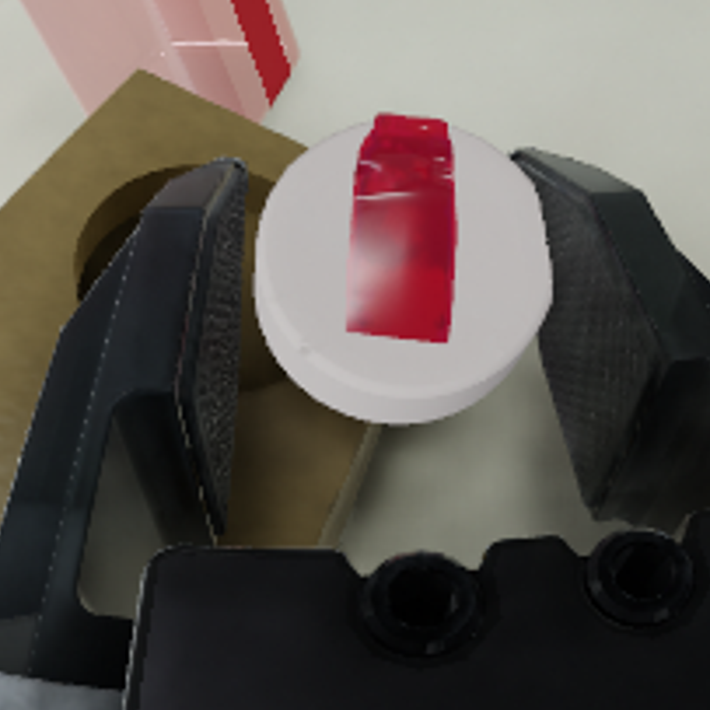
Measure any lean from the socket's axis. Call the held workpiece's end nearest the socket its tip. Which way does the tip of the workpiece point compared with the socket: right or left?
Right
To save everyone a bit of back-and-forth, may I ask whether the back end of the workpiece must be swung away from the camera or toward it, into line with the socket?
Away
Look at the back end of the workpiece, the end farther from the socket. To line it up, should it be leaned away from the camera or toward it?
Away
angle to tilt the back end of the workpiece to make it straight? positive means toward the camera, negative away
-17°
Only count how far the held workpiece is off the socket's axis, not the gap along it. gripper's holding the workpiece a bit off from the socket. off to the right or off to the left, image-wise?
to the right
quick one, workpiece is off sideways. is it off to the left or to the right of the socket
to the right
